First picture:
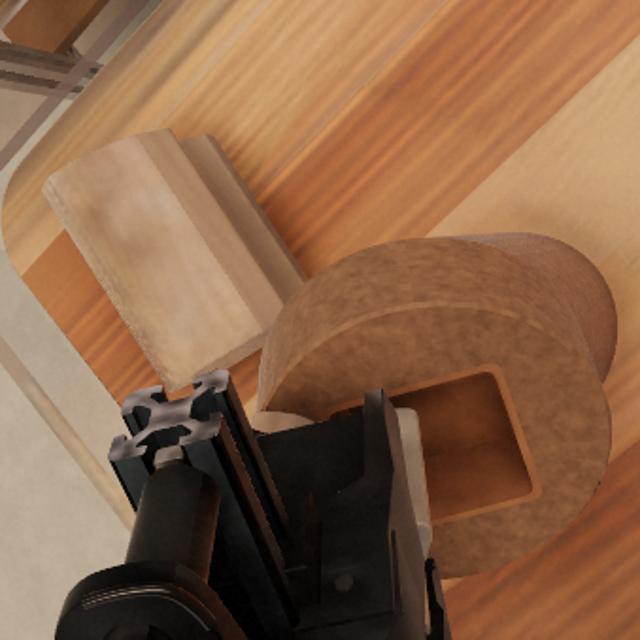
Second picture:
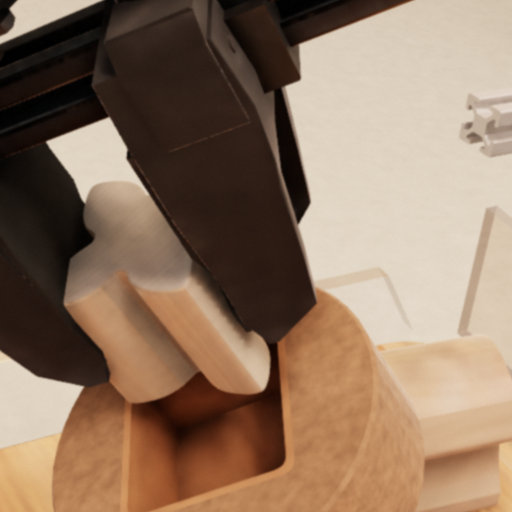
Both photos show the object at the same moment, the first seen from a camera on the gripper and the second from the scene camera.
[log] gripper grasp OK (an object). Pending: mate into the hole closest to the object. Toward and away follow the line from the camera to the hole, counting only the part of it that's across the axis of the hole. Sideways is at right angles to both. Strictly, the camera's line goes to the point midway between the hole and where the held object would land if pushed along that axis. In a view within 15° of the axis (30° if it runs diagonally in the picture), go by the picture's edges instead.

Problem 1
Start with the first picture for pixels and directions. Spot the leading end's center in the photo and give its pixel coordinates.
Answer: (337, 473)
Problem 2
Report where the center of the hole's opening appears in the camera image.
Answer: (433, 455)
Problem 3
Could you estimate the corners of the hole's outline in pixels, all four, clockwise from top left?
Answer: (325, 415), (491, 366), (535, 493), (381, 535)
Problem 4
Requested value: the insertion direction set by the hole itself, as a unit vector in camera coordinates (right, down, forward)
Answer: [-0.03, -0.53, 0.85]
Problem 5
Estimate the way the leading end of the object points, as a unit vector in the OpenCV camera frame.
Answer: [-0.02, -0.51, 0.86]
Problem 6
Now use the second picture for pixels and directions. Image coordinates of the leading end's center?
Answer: (213, 334)
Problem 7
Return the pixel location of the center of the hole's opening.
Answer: (203, 419)
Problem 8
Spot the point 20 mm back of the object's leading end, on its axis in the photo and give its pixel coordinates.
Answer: (150, 251)
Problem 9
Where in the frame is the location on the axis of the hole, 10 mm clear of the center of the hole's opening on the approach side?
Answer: (170, 382)
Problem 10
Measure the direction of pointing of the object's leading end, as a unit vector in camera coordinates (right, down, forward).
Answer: [0.46, 0.62, 0.63]
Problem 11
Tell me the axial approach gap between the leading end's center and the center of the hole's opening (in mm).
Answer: 1.7 mm
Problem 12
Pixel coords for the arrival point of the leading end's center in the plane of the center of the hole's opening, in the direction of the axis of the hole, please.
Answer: (218, 340)
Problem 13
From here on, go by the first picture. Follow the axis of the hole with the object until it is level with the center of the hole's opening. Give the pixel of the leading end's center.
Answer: (337, 465)
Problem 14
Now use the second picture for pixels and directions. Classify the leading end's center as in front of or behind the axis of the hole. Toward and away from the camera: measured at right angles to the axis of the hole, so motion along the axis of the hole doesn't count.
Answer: behind
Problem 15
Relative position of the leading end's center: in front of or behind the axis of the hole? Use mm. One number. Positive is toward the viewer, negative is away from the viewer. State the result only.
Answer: -11.0
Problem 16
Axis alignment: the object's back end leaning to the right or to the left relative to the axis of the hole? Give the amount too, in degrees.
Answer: right, 1 degree
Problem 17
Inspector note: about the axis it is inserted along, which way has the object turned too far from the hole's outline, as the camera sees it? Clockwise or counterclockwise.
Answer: clockwise
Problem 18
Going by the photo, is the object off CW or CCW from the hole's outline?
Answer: It's off 17° CW.
